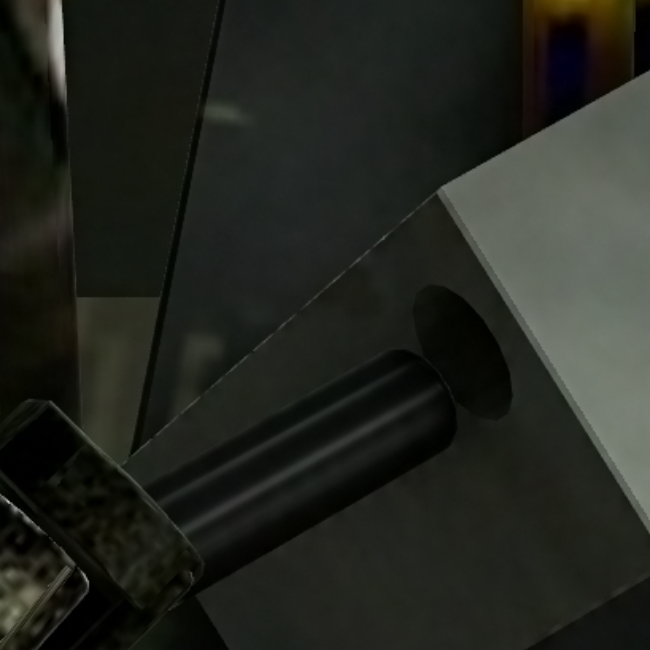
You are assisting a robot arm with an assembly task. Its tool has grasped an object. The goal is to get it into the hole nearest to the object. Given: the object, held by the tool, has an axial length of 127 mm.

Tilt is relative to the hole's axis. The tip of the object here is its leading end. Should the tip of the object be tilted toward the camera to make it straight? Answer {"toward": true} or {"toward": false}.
{"toward": true}
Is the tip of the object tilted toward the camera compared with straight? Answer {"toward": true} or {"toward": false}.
{"toward": false}
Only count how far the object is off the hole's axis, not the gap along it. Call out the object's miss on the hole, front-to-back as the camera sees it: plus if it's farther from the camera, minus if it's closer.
+2 mm
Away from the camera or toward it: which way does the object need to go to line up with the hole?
toward
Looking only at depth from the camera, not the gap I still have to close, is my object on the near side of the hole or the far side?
It's on the far side.
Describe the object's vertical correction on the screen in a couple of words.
Move it up
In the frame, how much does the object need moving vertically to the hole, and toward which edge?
2 mm, toward the top edge
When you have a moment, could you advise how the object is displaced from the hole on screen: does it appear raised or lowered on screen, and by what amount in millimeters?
Lowered, 2 mm
